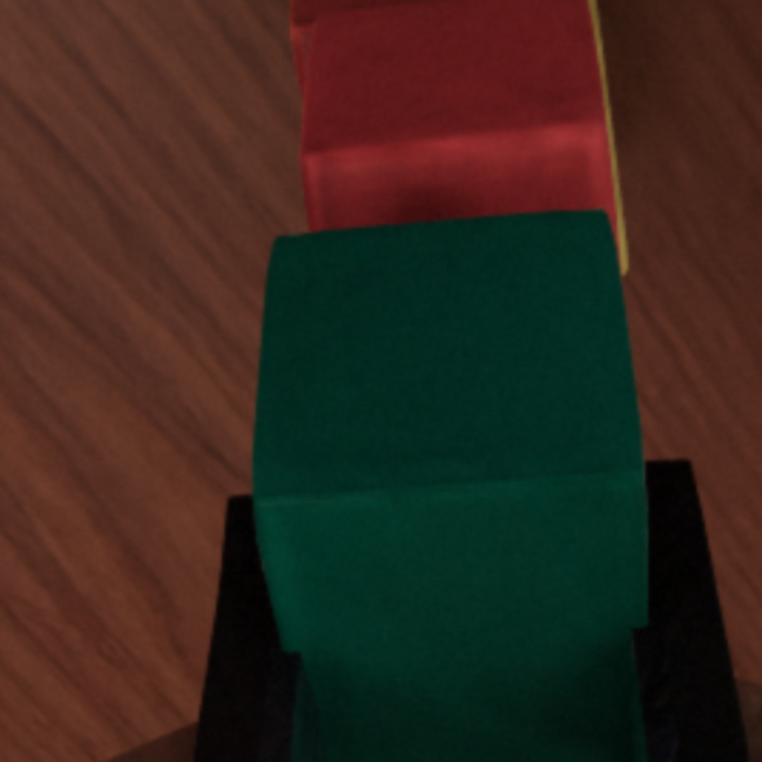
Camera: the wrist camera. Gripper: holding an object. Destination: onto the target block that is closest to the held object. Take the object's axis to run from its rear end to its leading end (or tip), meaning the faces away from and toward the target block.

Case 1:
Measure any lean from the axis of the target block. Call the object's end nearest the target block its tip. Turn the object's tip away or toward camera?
away

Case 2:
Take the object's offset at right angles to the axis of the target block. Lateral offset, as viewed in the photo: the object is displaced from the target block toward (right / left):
Left

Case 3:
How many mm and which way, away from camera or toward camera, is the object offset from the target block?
2.0 mm toward the camera.
